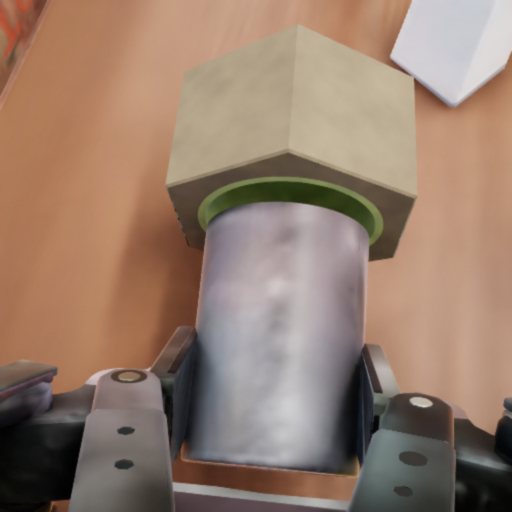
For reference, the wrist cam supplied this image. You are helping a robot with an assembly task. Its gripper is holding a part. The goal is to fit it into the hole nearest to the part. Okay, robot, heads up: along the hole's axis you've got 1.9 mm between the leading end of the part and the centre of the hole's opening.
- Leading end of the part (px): x=287, y=237
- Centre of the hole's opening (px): x=289, y=225
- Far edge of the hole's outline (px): x=286, y=259
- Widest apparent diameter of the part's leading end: 162 px
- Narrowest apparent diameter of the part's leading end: 63 px
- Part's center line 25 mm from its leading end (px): x=280, y=324
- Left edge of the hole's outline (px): x=205, y=220
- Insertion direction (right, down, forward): [0.08, -0.91, 0.41]
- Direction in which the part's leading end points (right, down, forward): [0.09, -0.93, 0.35]
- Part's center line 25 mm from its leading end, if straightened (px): x=281, y=322
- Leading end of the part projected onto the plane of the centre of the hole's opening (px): x=287, y=231
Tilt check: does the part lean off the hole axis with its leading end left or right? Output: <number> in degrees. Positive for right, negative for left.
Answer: +1
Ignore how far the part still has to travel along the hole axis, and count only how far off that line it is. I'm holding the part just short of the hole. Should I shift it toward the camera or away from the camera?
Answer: I should shift it toward the camera.
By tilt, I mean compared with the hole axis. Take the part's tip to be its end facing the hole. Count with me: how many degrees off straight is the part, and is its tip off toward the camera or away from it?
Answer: 3 degrees, toward the camera.
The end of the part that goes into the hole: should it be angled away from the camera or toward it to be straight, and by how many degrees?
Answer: Away from the camera, 3°
